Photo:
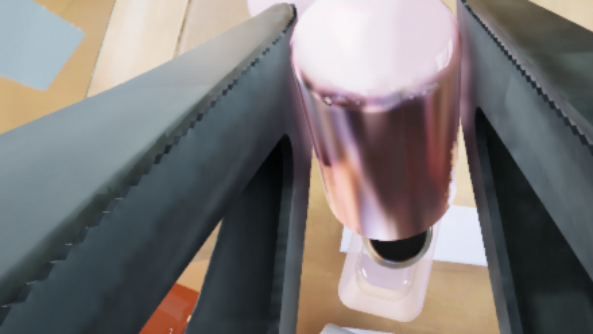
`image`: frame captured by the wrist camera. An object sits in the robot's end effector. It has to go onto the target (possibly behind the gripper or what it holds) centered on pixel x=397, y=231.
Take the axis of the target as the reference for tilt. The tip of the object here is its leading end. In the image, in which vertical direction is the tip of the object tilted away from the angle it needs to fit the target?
Down

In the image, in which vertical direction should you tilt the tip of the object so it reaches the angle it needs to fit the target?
Up

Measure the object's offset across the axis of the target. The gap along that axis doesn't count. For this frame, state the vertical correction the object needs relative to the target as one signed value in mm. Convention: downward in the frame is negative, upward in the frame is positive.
-7.2 mm

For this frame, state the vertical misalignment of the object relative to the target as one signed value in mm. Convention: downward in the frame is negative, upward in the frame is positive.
+7.2 mm

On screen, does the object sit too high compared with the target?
Yes

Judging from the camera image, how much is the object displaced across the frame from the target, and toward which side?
1.2 mm toward the left

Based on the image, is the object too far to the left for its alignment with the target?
Yes

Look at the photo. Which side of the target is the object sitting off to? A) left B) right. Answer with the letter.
A

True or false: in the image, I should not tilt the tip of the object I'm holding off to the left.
False

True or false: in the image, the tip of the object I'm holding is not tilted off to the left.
True
